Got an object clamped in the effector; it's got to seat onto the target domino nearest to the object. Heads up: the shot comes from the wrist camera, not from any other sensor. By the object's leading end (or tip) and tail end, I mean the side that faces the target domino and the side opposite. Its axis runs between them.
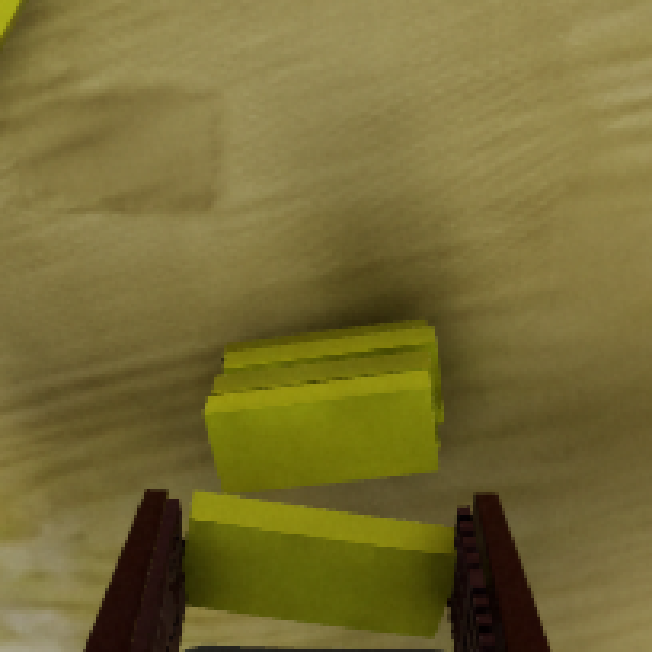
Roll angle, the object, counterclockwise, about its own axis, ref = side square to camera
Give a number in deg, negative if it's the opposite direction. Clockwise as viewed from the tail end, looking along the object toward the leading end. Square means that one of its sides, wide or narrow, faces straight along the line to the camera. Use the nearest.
-9
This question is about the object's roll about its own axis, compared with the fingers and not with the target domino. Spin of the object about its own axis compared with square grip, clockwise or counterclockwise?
clockwise
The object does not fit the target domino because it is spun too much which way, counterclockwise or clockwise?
clockwise
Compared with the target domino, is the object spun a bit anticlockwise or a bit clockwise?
clockwise
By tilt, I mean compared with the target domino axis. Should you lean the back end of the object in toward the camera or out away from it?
toward
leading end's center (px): (318, 553)
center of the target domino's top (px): (322, 443)
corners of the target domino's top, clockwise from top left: (201, 413), (431, 385), (440, 472), (221, 496)
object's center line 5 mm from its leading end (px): (318, 573)
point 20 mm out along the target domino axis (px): (321, 503)
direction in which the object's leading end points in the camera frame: [0.07, -0.53, 0.85]
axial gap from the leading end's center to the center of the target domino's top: 34 mm
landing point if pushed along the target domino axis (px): (321, 445)
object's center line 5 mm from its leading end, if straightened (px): (318, 572)
